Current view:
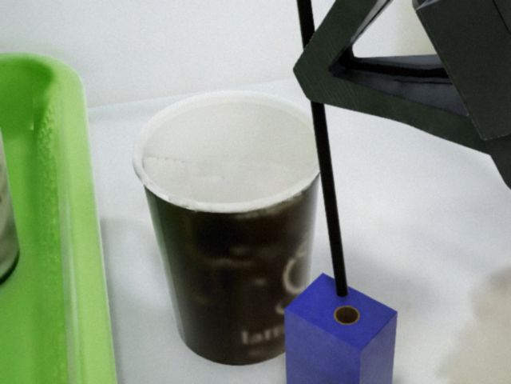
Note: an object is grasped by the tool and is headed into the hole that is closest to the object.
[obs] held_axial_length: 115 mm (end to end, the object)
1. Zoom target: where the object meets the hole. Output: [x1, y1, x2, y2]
[260, 210, 390, 340]
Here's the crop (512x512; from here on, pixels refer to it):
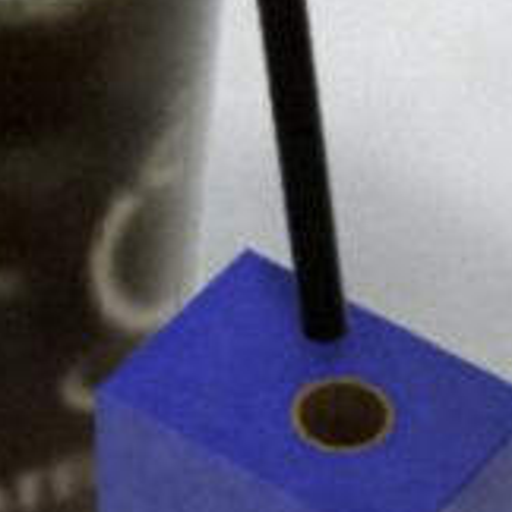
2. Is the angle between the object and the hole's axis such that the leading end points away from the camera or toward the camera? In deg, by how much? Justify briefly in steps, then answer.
Leading end at (325, 327)
30 mm back along its center line: (289, 56)
If it were straight, that would be at (331, 76)
The difference has a component of 21.6 px away from the camera
At about 7.85 px/mm, that's 21.6 / 7.85 = 2.8 mm
Its tail end leans asin(2.8 / 30) = 5° that way, so its leading end points toward the camera
Answer: toward, 5°
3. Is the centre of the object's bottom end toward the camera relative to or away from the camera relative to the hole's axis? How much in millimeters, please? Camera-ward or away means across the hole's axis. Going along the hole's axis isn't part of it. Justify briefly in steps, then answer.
Leading end at (325, 327), hole at (342, 414)
Gap along the axis ≈ 2.4 mm
Pushed straight in, it lands at (325, 346)
Its miss has a component of 67.6 px away from the camera
Scale that way ≈ 8.2 px/mm
Offset = 67.6 / 8.2 = 8.2 mm
Answer: away, 8.2 mm
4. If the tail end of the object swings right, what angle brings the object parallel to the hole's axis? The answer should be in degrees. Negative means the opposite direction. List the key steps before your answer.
Leading end at (325, 327)
30 mm back along its center line: (289, 56)
If it were straight, that would be at (331, 76)
The difference has a component of 43.2 px left
At about 11.94 px/mm, that's 43.2 / 11.94 = 3.6 mm
Its tail end leans asin(3.6 / 30) = 7° that way, so its leading end points right
Answer: 7
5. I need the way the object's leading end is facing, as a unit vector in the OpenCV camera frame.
[0.15, 0.82, 0.55]
